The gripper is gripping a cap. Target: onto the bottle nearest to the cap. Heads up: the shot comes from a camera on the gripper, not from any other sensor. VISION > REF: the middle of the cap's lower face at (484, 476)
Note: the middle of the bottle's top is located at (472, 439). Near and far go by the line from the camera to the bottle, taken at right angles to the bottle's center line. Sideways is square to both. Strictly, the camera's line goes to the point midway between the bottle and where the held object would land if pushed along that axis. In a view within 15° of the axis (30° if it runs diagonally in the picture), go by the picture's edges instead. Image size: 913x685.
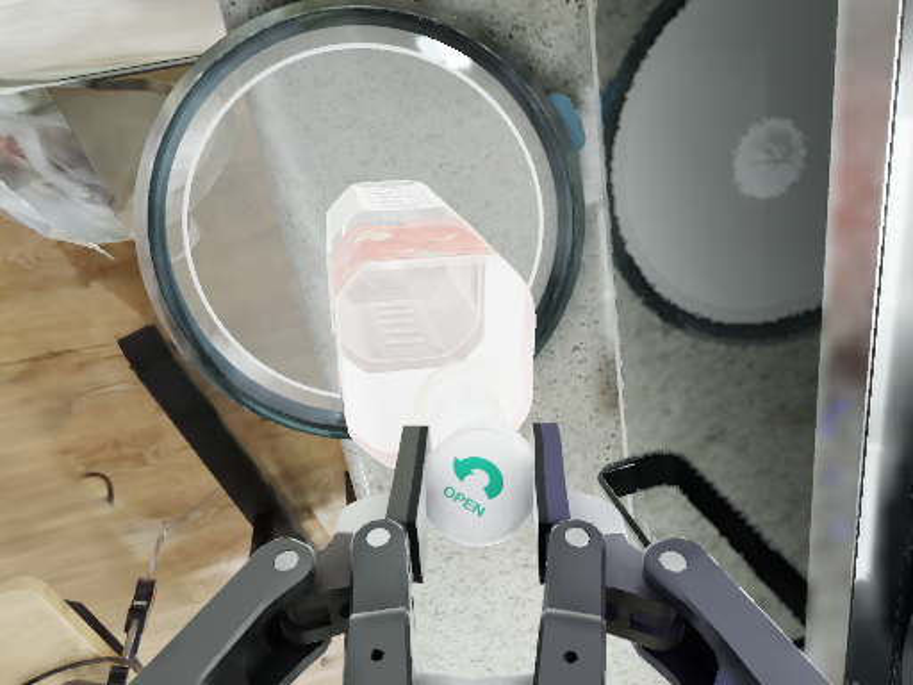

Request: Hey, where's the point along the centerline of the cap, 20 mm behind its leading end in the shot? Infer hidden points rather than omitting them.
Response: (482, 485)
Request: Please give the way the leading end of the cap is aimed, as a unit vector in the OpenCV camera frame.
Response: [0.07, 0.09, 0.99]
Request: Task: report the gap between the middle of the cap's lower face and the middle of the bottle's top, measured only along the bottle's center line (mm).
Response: 16.7 mm
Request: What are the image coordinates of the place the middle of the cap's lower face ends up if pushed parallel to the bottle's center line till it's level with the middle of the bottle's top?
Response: (472, 447)
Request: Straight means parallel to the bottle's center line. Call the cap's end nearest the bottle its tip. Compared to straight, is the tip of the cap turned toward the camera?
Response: No
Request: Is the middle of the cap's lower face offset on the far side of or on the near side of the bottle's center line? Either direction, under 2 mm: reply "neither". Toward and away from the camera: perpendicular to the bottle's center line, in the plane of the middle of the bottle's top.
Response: Far side
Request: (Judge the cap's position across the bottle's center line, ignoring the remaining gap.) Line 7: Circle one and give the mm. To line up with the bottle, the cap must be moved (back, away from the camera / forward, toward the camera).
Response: Forward, toward the camera, 2.9 mm
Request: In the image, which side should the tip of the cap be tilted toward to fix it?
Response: Left
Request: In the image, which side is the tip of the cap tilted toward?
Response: Right
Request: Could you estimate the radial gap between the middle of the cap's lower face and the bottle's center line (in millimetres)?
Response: 3.0 mm
